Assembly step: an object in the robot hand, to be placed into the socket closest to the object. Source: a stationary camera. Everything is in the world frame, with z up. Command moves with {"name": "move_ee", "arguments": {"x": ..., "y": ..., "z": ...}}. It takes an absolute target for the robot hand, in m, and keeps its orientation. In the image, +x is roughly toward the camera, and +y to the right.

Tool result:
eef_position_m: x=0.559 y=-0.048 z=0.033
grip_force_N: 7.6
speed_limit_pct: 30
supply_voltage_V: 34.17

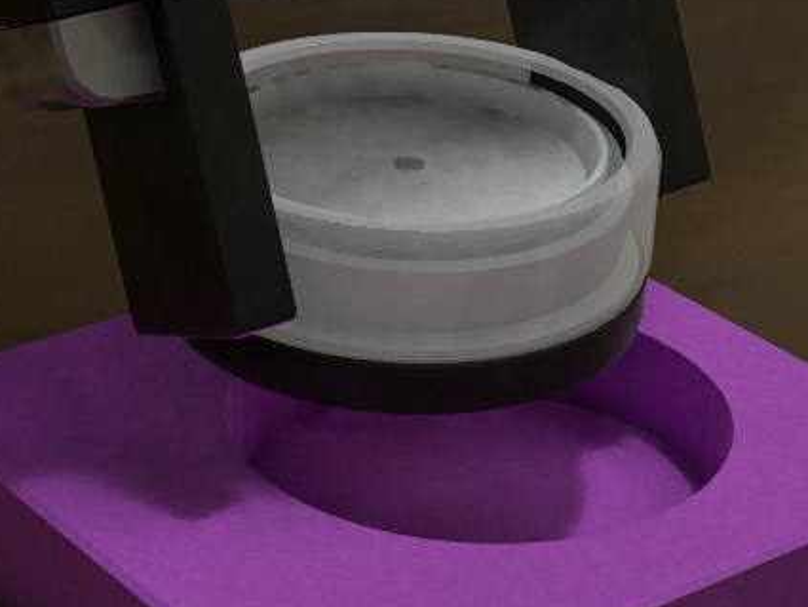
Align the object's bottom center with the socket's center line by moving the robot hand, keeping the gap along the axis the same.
{"name": "move_ee", "arguments": {"x": 0.567, "y": -0.039, "z": 0.033}}
